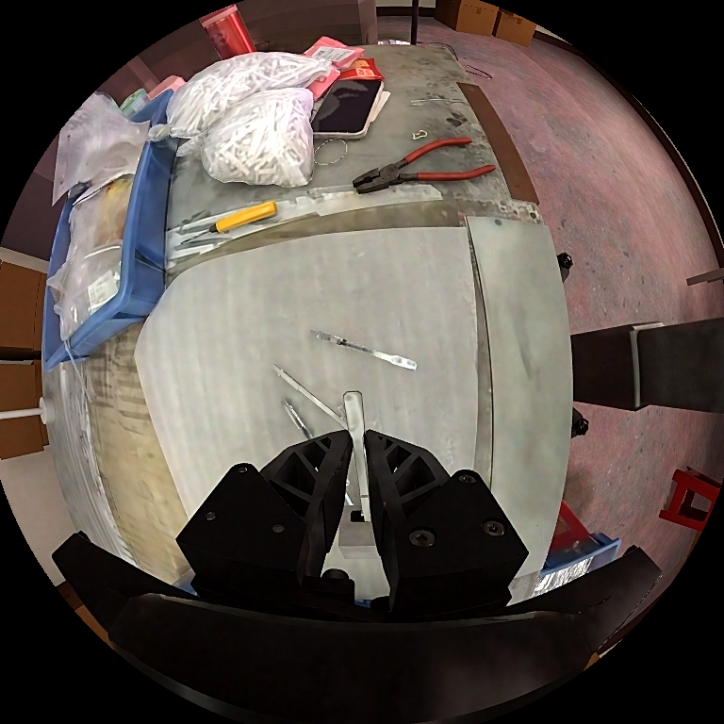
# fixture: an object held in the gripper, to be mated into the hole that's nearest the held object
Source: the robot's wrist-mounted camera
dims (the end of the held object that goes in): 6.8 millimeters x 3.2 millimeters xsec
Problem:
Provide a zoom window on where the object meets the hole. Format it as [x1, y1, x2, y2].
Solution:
[310, 470, 410, 570]
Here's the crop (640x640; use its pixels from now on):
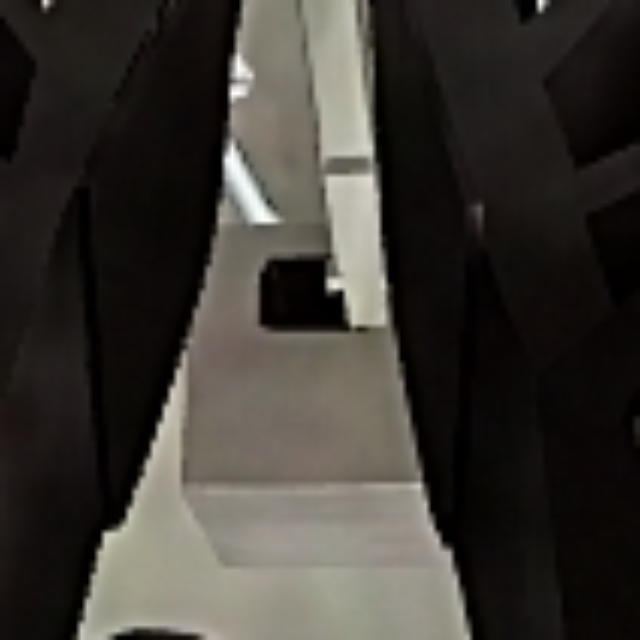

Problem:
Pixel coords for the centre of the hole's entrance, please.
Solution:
[319, 292]

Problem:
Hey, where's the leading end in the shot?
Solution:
[367, 315]

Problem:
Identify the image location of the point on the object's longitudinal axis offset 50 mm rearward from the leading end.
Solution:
[332, 37]

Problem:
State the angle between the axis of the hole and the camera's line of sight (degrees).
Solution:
24°

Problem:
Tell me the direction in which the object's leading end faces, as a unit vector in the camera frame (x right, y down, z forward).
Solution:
[0.07, 0.89, 0.46]

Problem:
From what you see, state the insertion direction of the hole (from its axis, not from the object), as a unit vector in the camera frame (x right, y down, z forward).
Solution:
[0.07, 0.83, 0.55]

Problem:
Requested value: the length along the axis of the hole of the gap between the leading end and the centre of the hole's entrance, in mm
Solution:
6 mm

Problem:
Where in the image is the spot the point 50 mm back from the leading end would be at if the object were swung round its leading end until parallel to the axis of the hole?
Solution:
[333, 87]

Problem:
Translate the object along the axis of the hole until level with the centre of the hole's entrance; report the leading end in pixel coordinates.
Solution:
[370, 334]

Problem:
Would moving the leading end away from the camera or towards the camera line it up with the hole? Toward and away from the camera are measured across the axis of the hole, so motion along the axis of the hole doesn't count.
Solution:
away

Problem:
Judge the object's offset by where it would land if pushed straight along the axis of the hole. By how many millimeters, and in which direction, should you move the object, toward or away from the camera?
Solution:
6 mm away from the camera

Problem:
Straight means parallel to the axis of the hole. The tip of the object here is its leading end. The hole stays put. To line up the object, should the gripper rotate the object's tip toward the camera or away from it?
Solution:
Rotate the tip 6° away from the camera.

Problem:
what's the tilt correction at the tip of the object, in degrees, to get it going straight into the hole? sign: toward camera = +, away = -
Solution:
-6°

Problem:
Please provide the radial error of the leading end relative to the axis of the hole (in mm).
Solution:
8 mm
